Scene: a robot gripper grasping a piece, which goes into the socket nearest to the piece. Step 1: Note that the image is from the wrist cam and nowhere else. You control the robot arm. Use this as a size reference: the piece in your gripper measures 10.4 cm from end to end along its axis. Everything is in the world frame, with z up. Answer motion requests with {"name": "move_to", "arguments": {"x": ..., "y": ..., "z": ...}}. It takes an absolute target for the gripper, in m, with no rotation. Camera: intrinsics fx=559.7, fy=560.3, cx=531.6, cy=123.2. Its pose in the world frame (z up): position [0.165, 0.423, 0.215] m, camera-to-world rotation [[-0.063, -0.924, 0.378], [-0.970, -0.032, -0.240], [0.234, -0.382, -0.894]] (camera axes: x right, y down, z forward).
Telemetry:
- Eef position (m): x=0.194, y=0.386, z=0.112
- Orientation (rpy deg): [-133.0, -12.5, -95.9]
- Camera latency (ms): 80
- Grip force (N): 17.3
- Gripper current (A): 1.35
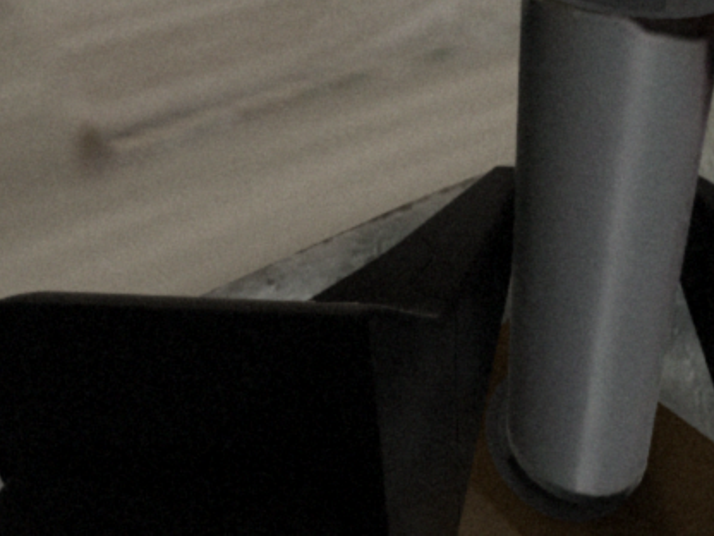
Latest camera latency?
80 ms
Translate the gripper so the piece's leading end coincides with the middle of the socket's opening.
{"name": "move_to", "arguments": {"x": 0.194, "y": 0.386, "z": 0.102}}
